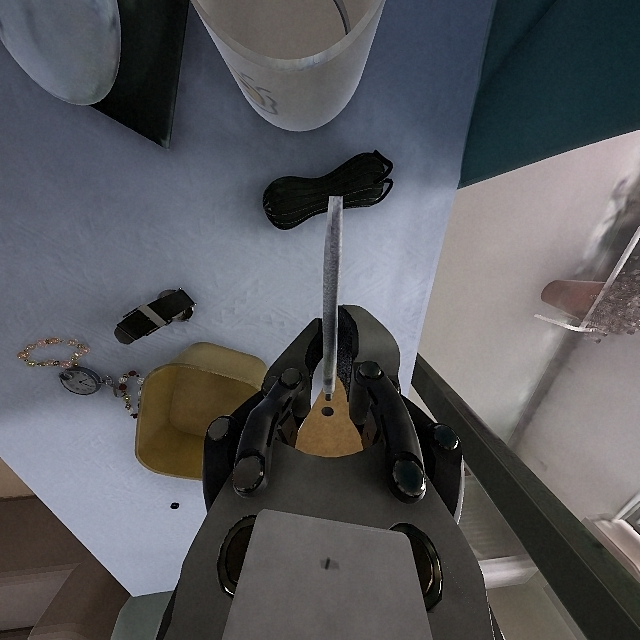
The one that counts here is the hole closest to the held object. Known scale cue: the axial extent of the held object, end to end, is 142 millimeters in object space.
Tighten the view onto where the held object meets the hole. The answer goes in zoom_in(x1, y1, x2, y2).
zoom_in(280, 350, 380, 450)
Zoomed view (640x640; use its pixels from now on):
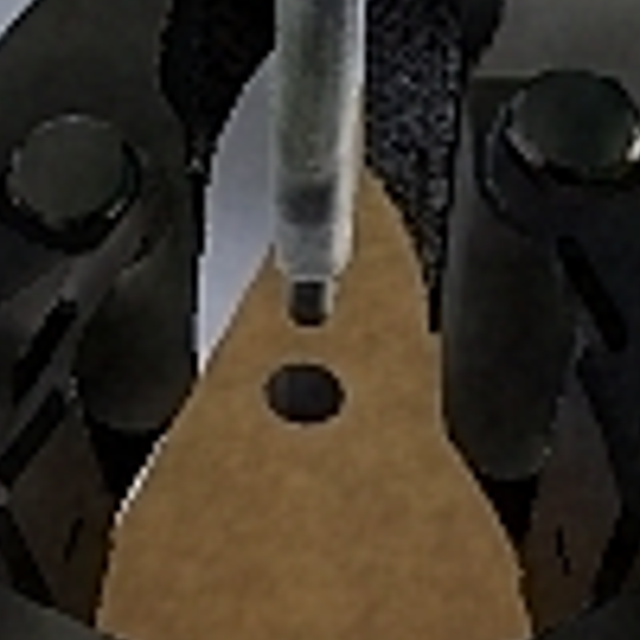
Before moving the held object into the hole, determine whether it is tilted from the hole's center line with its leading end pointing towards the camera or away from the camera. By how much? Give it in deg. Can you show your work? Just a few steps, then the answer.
If it were straight, the held object would be seen about 47° from end-on
It's seen about 38° from end-on
Its rear end leans 47 - 38 = 9° towards the camera, so its leading end points away from the camera
Final answer: away, 9°
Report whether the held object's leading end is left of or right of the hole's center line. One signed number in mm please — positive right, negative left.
-0.2
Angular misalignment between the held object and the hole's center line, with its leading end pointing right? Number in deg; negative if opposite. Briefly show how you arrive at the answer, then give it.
Leading end at (309, 307)
30 mm back along its center line: (315, 140)
If it were straight, that would be at (323, 113)
The difference has a component of 6.1 px left
At about 8.45 px/mm, that's 6.1 / 8.45 = 0.7 mm
Its rear end leans asin(0.7 / 30) = 1° that way, so its leading end points right
Final answer: 1
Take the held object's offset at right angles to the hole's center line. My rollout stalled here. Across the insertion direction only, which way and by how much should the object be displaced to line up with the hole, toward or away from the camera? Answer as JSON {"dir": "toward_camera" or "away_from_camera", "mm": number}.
{"dir": "away_from_camera", "mm": 3.8}
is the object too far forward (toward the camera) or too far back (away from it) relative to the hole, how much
too far forward, 3.8 mm
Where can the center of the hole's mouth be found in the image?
(305, 393)
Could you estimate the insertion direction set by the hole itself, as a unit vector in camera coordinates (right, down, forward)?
[-0.04, 0.92, 0.38]
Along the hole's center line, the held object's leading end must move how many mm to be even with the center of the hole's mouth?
18.6 mm
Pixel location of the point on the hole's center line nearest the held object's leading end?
(312, 286)
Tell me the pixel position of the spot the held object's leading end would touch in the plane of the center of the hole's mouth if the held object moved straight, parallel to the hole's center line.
(301, 415)
